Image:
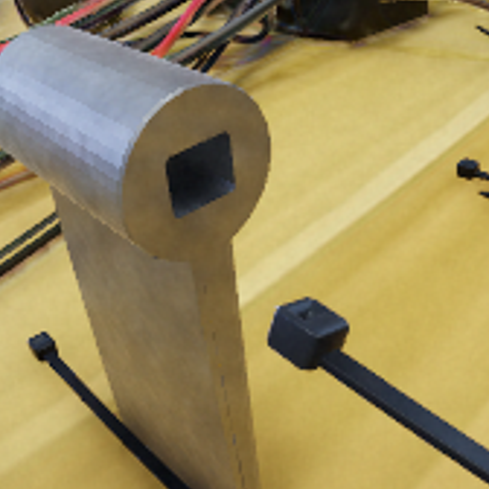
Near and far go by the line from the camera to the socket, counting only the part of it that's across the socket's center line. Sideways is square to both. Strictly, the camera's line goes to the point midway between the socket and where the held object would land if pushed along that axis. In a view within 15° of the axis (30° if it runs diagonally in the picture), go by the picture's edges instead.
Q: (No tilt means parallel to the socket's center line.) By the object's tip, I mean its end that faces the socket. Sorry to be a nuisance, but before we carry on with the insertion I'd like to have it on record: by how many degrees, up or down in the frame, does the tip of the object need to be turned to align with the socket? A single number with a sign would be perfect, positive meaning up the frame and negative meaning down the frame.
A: -4°

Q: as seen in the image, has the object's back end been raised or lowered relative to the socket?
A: it's been lowered.

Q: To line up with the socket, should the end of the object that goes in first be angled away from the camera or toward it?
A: away

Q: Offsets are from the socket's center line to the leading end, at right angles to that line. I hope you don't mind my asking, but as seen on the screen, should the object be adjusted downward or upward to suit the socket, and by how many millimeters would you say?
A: Upward, 8.0 mm

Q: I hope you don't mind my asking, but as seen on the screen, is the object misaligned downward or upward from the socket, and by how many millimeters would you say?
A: Downward, 8.0 mm

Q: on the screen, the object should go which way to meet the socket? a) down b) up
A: b

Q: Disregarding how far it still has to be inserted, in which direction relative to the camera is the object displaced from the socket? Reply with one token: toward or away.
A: toward

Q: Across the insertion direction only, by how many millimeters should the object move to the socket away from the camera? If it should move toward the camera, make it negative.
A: +2.1 mm

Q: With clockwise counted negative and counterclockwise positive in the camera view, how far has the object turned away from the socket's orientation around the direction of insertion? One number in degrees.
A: -20°

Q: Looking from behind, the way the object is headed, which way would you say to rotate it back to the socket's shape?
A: Counterclockwise.
